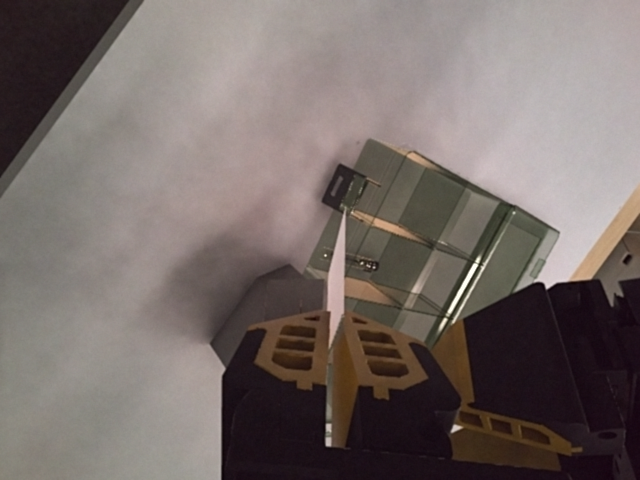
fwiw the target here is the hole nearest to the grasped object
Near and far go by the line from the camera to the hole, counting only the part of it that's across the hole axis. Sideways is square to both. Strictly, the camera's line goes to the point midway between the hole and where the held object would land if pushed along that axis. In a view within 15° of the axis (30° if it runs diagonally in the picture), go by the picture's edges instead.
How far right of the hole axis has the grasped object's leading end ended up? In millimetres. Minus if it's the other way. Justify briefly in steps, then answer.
Leading end at [327, 317], hole at [301, 337]
Gap along the axis ≈ 30.4 mm
Pushed straight in, it lands at [334, 339]
Its miss has a component of 30.3 px right
Scale that way ≈ 2.04 px/mm
Offset = 30.3 / 2.04 = 14.9 mm
Answer: 14.9
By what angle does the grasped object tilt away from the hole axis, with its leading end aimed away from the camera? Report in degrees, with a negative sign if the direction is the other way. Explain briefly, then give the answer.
Leading end at [327, 317]
50 mm back along its center line: [341, 271]
If it were straight, that would be at [311, 265]
The difference has a component of 16.0 px toward the camera
At about 2.55 px/mm, that's 16.0 / 2.55 = 6.3 mm
Its rear end leans asin(6.3 / 50) = 7° that way, so its leading end points away from the camera
Answer: 7
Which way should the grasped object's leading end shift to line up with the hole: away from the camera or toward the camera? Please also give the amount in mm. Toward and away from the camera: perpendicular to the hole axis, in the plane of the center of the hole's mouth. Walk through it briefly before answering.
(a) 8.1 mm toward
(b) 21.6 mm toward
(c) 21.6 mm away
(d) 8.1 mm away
Leading end at [327, 317], hole at [301, 337]
Gap along the axis ≈ 30.4 mm
Pushed straight in, it lands at [334, 339]
Its miss has a component of 15.8 px toward the camera
Scale that way ≈ 1.94 px/mm
Offset = 15.8 / 1.94 = 8.1 mm
Answer: d
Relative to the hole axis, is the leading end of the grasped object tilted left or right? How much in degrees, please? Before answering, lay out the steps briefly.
Leading end at [327, 317]
50 mm back along its center line: [341, 271]
If it were straight, that would be at [311, 265]
The difference has a component of 25.1 px right
At about 2.86 px/mm, that's 25.1 / 2.86 = 8.8 mm
Its rear end leans asin(8.8 / 50) = 10° that way, so its leading end points left
Answer: 10° left
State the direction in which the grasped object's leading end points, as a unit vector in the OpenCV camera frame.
[-0.08, 0.45, 0.89]
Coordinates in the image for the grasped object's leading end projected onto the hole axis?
[289, 314]
